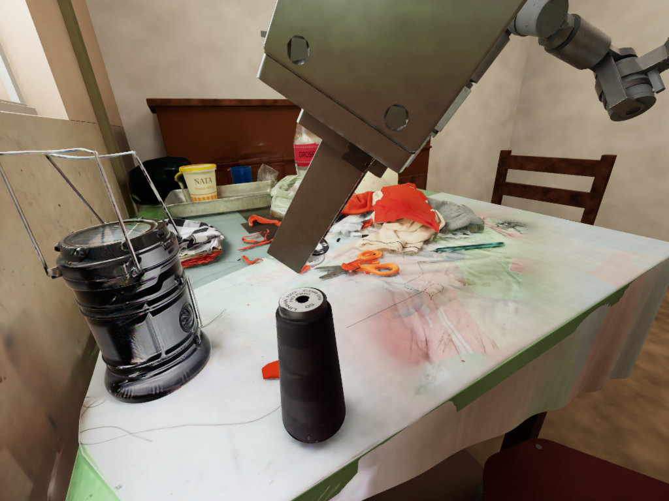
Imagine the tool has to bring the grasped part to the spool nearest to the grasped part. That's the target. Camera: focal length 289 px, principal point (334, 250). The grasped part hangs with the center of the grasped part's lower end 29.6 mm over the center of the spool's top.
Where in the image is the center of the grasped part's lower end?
(308, 255)

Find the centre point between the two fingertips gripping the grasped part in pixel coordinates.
(296, 246)

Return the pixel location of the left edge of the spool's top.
(278, 302)

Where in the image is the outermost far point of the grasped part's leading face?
(308, 245)

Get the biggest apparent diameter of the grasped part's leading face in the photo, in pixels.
33

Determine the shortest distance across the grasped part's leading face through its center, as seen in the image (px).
20

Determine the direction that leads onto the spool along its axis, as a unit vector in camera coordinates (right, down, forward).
[0.03, 0.92, 0.40]

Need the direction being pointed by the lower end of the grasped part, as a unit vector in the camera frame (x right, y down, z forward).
[-0.26, 0.78, 0.57]

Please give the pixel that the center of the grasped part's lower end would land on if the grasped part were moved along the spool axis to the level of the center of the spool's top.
(311, 294)

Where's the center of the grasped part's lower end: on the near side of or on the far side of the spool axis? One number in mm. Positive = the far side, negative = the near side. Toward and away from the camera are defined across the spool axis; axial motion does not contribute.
5.0

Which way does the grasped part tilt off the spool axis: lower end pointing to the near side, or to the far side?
Far side

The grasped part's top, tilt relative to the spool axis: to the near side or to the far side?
Near side
